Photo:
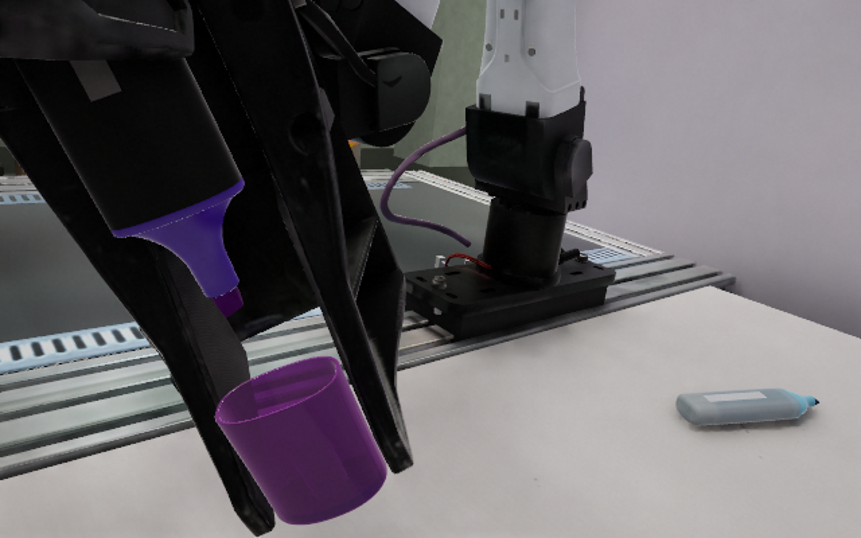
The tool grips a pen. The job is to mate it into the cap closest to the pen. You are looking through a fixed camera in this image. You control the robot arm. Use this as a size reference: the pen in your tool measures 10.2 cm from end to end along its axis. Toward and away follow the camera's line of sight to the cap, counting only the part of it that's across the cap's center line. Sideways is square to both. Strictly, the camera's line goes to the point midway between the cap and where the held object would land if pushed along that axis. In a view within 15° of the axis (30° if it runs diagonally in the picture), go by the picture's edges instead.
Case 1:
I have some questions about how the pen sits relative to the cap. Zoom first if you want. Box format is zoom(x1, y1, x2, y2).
zoom(90, 180, 430, 520)
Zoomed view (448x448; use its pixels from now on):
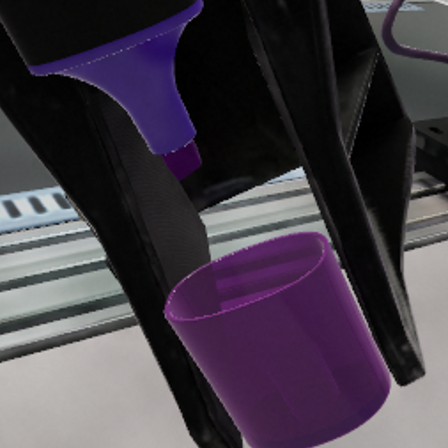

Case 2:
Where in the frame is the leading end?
(191, 176)

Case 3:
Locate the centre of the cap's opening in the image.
(246, 274)

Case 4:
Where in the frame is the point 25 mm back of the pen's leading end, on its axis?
(121, 43)

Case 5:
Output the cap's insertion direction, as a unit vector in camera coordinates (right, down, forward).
[0.31, 0.84, 0.44]

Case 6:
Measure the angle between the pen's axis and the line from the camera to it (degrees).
68°

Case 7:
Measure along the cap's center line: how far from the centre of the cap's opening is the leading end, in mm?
11.0 mm

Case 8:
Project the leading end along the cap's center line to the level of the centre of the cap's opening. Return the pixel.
(219, 227)

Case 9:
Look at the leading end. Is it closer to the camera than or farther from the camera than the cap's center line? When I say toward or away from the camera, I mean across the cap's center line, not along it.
Farther

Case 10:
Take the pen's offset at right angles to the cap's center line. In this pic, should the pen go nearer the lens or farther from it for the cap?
Nearer

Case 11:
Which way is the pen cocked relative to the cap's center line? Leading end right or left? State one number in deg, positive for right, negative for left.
-1
